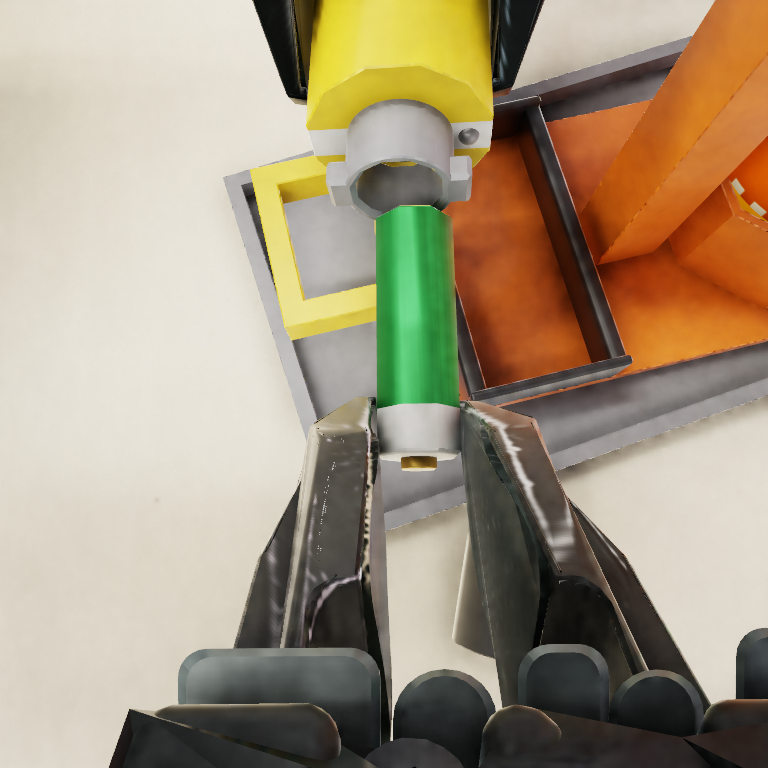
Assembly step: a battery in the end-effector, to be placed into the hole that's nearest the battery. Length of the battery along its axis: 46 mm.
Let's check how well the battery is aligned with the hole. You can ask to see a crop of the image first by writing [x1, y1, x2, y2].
[200, 160, 590, 550]
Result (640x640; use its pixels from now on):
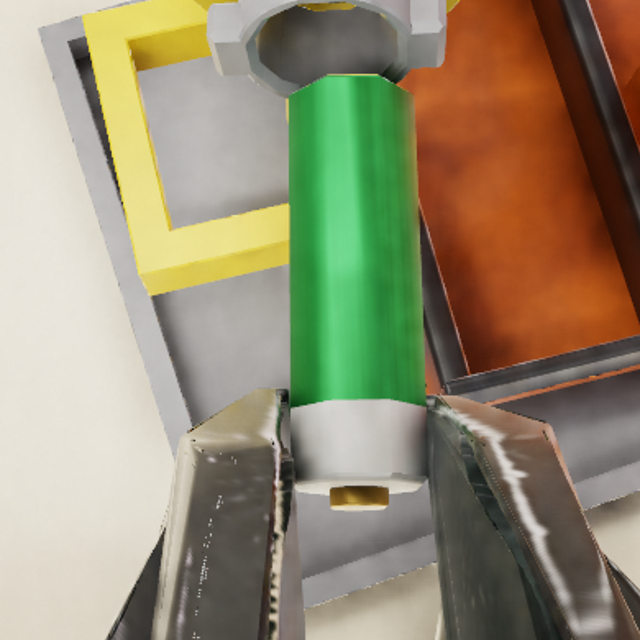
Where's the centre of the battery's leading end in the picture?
(349, 102)
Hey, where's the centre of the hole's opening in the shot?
(326, 55)
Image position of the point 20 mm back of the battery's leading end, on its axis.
(353, 269)
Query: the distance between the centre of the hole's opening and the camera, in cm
11.6 cm
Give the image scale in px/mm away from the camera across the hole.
5.5
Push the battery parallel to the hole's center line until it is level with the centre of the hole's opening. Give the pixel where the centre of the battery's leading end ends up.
(350, 79)
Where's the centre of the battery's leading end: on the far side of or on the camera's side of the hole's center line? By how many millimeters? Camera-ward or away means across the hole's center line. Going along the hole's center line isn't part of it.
4.7 mm to the far side
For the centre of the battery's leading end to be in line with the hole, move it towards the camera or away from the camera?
towards
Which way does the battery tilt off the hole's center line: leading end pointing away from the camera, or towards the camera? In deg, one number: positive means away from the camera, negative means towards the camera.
-5
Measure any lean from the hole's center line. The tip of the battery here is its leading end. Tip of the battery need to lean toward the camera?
No
